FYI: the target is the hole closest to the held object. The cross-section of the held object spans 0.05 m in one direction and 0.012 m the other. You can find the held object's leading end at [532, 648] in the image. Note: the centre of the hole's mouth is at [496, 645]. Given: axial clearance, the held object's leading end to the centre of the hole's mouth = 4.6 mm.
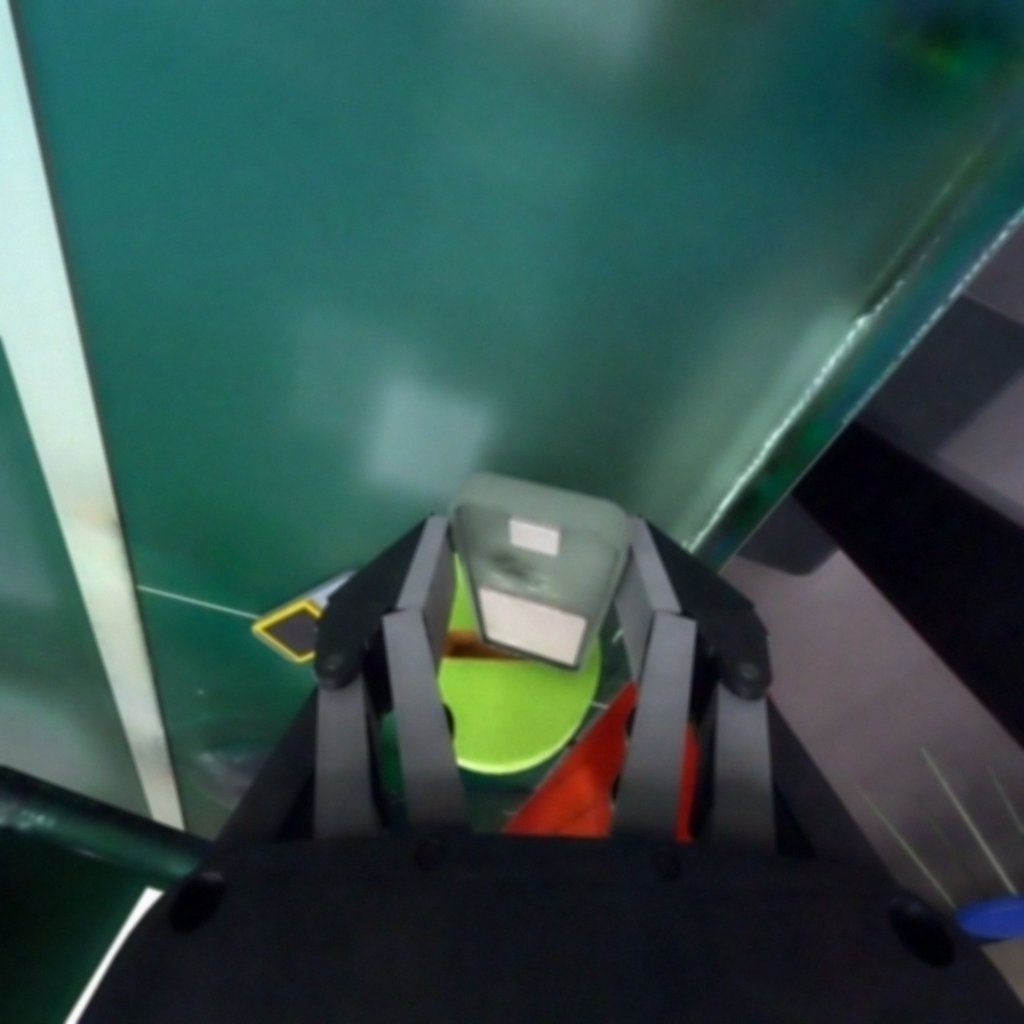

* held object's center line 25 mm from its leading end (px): [533, 628]
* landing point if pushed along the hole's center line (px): [532, 652]
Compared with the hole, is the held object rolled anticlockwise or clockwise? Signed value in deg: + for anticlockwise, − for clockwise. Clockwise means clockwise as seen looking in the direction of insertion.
-16
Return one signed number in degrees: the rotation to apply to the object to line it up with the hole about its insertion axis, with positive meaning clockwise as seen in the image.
-16
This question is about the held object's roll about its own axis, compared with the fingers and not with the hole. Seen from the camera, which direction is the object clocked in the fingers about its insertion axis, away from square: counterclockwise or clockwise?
clockwise
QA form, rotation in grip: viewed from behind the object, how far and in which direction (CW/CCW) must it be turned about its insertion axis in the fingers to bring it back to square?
17° CCW
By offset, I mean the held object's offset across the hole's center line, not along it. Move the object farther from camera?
Yes
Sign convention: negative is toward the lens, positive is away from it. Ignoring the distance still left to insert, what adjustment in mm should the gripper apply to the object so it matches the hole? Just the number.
3.9
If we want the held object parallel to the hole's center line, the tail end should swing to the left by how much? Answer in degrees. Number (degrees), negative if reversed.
0
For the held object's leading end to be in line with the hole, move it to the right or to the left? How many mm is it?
17.4 mm left
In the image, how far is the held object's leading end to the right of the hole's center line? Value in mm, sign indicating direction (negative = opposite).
+17.4
